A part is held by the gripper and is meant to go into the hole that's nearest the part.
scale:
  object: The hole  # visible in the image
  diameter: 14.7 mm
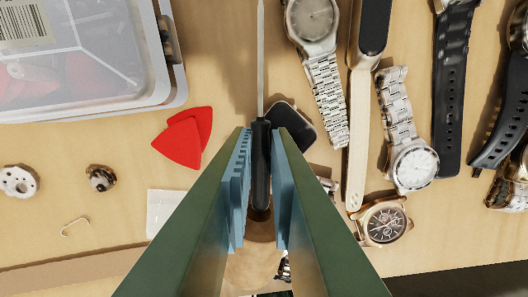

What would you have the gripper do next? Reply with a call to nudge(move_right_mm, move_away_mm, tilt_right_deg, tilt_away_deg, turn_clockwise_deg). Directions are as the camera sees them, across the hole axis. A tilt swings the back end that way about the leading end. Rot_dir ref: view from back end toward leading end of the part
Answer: nudge(-0.5, -0.5, 10, 1, 0)
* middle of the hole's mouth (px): (258, 211)
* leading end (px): (260, 206)
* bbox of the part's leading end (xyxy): [251, 201, 268, 213]
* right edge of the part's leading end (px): (268, 207)
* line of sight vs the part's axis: 48°
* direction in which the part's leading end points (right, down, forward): [-0.01, 0.92, 0.39]
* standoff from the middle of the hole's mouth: 3.2 mm
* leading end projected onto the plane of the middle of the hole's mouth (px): (259, 211)
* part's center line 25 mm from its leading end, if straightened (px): (268, 167)
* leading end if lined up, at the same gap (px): (259, 207)
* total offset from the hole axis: 0.7 mm
